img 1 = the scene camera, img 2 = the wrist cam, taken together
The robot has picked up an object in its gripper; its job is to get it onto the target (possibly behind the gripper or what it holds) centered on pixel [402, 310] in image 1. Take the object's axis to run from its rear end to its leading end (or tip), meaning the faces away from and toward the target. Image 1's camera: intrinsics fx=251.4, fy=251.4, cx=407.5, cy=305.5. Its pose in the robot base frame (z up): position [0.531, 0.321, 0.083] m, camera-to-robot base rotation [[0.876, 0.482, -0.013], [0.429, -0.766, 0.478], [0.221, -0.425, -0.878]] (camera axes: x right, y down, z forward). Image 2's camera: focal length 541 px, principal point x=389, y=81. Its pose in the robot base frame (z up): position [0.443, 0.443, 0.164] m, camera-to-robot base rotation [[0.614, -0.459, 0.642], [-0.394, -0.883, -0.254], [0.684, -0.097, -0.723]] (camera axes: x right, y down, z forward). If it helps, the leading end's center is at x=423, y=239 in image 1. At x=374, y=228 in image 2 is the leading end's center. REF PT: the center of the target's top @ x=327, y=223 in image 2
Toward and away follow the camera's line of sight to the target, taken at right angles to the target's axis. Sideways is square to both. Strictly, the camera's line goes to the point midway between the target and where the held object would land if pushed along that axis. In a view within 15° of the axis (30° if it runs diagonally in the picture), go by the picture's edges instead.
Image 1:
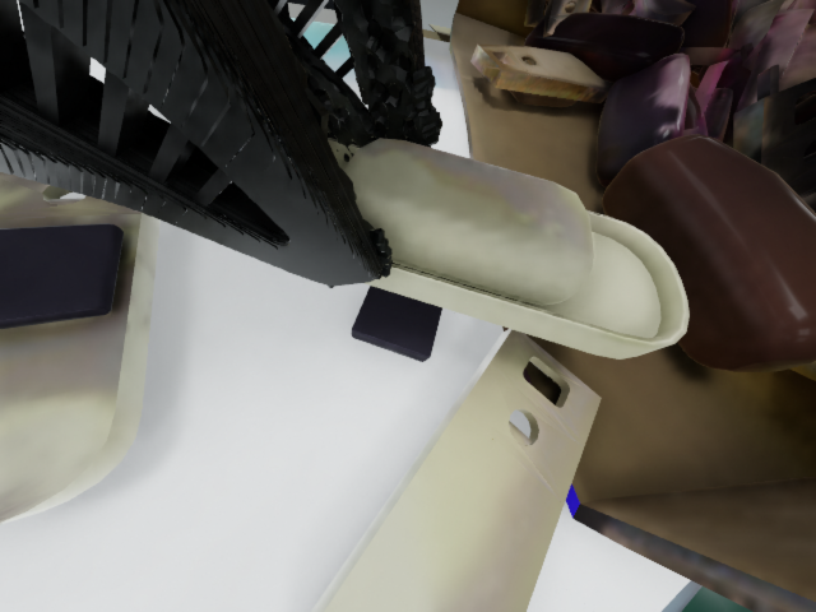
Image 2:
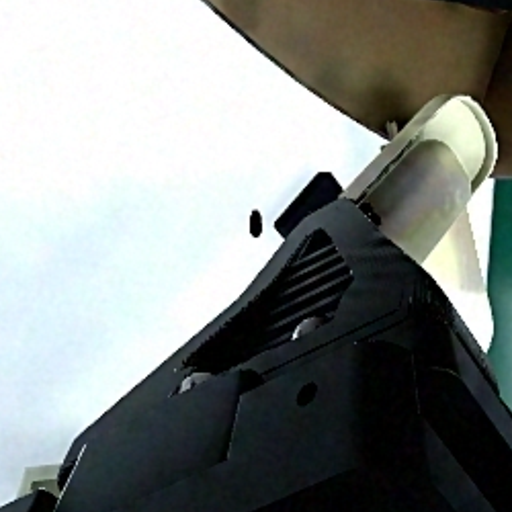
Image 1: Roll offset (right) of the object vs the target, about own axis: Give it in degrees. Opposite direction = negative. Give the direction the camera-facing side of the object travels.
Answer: -1
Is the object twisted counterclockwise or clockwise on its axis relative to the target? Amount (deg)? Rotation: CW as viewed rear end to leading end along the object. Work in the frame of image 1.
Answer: clockwise, 1 deg
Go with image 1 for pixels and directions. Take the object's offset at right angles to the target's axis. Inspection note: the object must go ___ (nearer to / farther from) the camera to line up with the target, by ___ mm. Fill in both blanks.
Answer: Nearer to, 4.3 mm
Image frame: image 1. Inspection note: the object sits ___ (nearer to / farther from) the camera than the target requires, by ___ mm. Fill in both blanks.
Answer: Farther from, 4.3 mm
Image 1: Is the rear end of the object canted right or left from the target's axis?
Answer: left
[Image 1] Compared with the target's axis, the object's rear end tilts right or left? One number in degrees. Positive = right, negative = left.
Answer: -7
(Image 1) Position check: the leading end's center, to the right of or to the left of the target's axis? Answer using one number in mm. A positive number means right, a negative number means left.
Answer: -2.8
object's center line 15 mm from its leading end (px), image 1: x=436, y=182
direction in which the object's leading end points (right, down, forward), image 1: [-0.10, 0.47, 0.87]
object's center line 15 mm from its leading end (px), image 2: x=404, y=238
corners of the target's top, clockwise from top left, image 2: x=331, y=169, x=367, y=220, x=323, y=279, x=281, y=227
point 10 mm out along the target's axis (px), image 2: x=345, y=226
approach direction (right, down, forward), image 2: [-0.68, 0.10, 0.72]
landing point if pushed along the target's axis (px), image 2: x=316, y=219
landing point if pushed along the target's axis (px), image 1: x=399, y=296
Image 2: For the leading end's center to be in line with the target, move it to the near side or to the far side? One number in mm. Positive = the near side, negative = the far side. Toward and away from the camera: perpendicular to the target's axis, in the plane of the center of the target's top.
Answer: -5.1
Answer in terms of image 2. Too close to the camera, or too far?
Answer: Too close.
